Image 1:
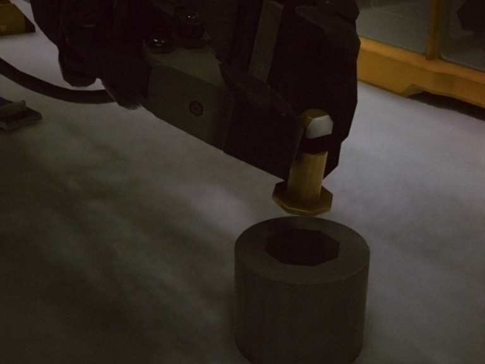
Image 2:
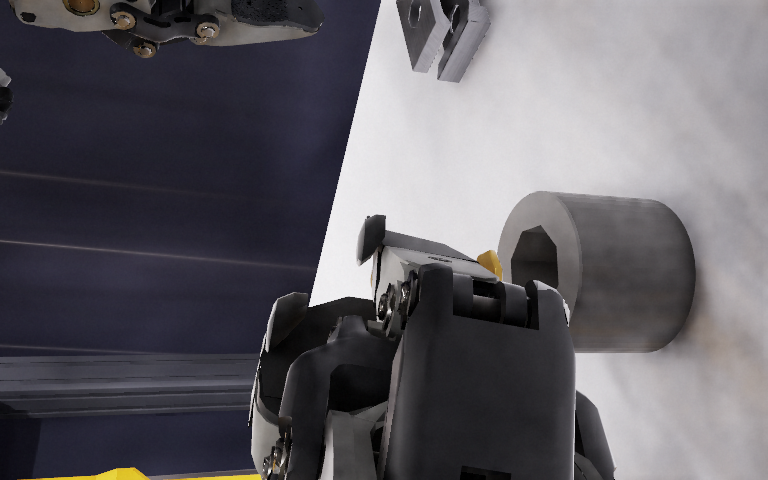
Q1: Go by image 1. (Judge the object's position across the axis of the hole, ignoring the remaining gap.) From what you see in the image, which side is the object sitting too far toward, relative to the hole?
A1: The left

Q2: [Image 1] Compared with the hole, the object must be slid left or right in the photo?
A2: Right

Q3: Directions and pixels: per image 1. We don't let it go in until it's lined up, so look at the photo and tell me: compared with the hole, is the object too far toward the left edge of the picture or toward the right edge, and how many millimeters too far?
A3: Toward the left edge, 0.6 mm

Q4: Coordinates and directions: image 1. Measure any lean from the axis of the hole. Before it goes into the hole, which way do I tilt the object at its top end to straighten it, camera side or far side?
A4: Far side

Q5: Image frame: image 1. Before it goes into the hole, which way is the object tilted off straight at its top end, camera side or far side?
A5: Camera side

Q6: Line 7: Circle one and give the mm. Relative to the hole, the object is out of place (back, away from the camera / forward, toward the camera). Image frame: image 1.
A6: Back, away from the camera, 4.9 mm

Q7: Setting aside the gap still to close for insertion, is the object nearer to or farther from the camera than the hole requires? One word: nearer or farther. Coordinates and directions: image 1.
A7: farther

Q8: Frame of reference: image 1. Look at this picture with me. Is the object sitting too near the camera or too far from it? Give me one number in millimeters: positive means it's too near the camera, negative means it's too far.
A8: -4.9 mm

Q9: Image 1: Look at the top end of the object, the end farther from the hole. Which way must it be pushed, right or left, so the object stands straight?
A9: Left

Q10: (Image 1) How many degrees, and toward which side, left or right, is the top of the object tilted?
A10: 6 degrees, right

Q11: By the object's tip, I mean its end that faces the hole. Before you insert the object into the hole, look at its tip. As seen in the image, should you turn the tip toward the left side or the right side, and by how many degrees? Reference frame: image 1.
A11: The right side, 6 degrees
